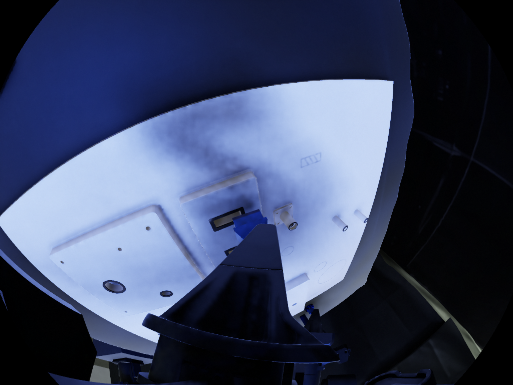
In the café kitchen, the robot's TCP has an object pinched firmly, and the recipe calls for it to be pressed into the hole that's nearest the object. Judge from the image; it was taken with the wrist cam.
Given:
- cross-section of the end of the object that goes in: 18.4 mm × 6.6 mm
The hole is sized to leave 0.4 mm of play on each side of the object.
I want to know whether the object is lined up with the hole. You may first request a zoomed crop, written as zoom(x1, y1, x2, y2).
zoom(200, 170, 310, 280)
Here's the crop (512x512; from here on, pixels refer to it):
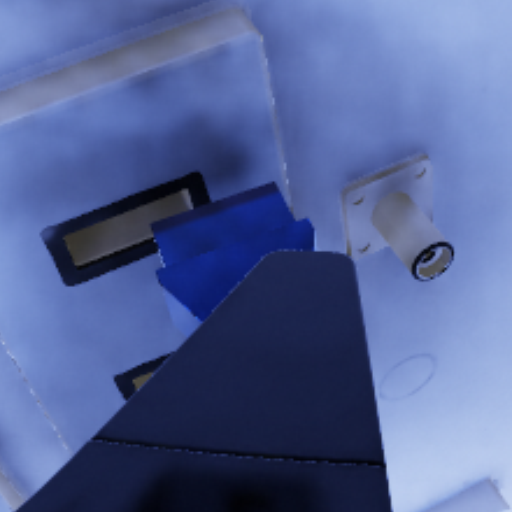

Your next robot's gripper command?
Tilt the object's back end 4.7° right and 4.0° toward the camera, pivoting on its leading end. Shift the object 12 mm left. Then push it straight in.

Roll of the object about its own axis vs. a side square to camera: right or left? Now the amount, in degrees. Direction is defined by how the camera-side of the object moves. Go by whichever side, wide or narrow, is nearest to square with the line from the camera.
Right, 6.4°
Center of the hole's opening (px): [132, 230]
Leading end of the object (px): [216, 217]
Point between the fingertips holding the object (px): [306, 283]
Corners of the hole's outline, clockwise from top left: [62, 236], [188, 187], [199, 223], [77, 271]
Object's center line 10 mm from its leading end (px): [238, 269]
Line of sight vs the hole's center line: 42.6°
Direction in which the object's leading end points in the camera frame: [-0.33, -0.60, 0.73]
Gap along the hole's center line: 6 mm
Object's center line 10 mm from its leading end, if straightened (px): [242, 263]
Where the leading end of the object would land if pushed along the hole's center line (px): [202, 194]
